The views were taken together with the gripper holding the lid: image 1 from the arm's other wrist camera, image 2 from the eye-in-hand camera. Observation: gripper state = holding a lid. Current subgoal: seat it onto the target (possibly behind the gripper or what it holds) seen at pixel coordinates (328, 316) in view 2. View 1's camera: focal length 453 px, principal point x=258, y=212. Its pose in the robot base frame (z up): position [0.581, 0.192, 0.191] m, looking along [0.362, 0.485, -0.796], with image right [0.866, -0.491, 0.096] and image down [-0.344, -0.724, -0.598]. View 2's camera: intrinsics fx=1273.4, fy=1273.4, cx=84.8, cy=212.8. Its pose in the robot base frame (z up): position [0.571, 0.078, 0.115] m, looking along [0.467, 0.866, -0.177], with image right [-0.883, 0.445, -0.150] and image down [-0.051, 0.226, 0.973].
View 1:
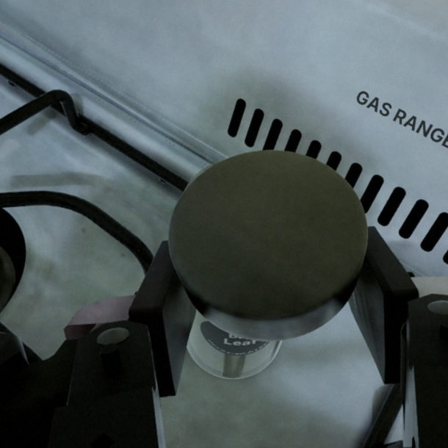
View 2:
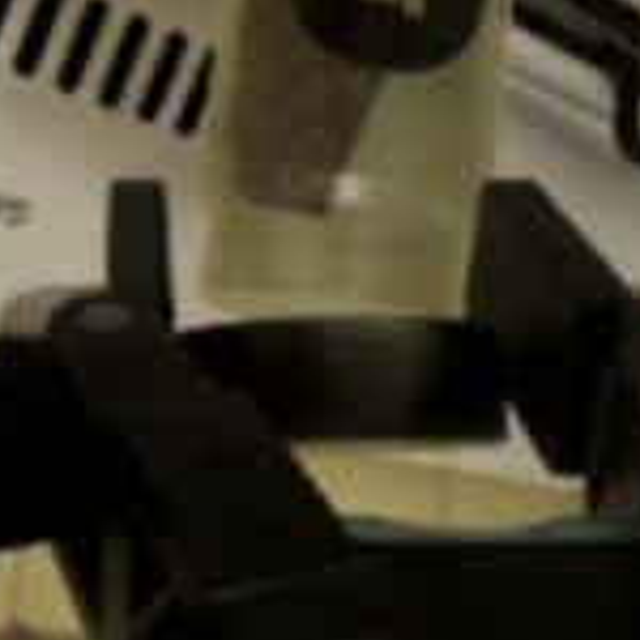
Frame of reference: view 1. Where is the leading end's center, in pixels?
x=269, y=254
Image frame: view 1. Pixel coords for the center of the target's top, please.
x=249, y=205
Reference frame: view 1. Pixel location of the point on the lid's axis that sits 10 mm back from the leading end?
x=267, y=232
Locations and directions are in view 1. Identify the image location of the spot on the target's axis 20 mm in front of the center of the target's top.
x=256, y=155
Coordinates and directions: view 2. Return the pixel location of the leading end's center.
x=322, y=338
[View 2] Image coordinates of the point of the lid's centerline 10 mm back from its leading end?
x=326, y=416
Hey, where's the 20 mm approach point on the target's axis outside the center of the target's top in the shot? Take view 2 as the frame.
x=311, y=456
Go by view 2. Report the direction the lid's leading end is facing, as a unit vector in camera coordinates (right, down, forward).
[-0.01, -0.97, 0.22]
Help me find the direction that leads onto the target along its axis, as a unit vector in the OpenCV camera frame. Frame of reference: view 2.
[0.15, -0.97, 0.18]
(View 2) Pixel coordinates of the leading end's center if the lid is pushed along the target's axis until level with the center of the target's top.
x=327, y=297
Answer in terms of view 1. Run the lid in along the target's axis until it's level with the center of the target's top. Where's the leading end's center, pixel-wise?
x=266, y=265
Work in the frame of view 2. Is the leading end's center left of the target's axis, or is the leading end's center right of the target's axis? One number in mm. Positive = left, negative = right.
0.4
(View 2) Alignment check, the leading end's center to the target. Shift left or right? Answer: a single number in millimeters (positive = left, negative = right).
-0.4
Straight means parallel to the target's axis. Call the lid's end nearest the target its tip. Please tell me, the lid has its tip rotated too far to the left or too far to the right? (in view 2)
Too far to the left.
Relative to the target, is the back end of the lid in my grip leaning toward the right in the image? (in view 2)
Yes
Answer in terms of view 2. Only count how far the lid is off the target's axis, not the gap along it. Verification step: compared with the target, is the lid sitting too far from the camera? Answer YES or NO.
NO
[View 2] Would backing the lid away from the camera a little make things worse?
No
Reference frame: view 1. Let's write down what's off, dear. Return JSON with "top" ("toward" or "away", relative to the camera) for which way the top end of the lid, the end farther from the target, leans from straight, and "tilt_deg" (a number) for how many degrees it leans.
{"top": "toward", "tilt_deg": 4}
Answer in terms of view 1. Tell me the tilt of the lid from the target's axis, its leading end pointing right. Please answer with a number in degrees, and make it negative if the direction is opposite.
9
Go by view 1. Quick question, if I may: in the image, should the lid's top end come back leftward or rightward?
It should come back 9° rightward.
